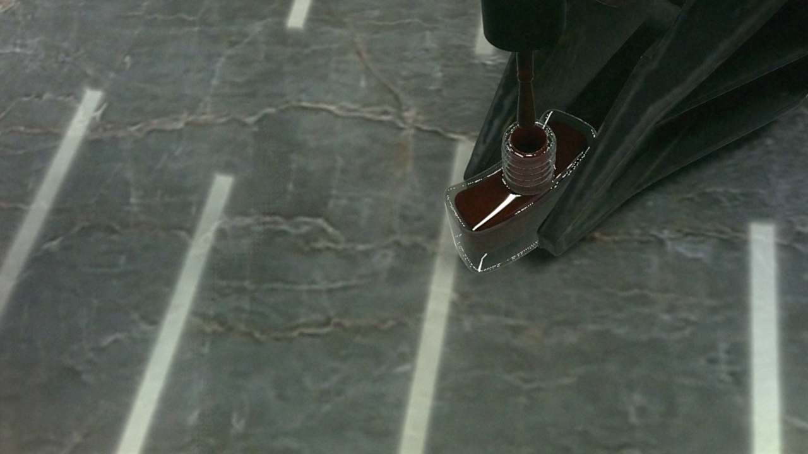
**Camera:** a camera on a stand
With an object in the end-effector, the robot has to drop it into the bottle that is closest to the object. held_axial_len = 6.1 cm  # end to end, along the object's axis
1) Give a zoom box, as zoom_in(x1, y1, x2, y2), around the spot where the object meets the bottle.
zoom_in(420, 10, 600, 190)
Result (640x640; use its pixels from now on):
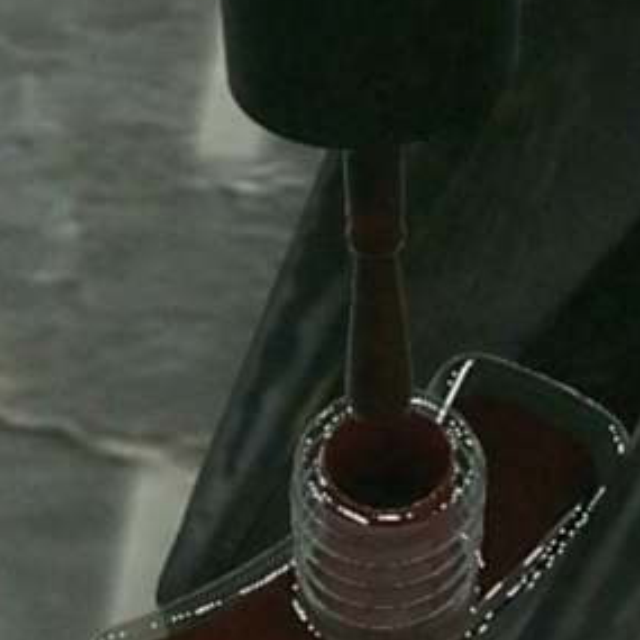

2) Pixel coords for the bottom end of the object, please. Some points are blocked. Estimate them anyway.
(380, 411)

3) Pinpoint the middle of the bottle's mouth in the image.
(387, 457)

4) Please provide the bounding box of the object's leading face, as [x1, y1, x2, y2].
[348, 389, 412, 434]

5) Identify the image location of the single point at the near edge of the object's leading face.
(379, 434)

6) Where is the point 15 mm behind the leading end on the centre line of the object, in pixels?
(374, 214)

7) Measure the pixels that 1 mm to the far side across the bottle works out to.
14.0

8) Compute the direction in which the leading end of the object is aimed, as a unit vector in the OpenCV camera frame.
[0.16, 0.61, 0.77]

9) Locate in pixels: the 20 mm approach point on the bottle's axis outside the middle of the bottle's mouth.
(396, 252)

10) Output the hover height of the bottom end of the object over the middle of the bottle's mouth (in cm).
0.22

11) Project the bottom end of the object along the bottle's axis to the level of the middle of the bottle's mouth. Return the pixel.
(379, 431)

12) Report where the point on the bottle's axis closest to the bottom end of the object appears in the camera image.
(388, 437)

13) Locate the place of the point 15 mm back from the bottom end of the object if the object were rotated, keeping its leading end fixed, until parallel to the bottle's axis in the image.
(386, 257)

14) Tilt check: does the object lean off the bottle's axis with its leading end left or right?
right

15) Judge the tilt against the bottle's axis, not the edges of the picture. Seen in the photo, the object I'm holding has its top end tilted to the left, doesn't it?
Yes

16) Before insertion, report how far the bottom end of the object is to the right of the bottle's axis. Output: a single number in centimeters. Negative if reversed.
-0.05

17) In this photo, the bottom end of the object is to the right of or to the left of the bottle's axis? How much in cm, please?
0.05 cm left

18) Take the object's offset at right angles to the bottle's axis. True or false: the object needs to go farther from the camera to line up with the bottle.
False

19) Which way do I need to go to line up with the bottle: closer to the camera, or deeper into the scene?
Closer to the camera.

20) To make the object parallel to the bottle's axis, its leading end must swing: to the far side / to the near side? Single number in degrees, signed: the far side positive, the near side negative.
12

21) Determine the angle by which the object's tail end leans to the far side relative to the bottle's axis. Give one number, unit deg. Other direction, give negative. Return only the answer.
12
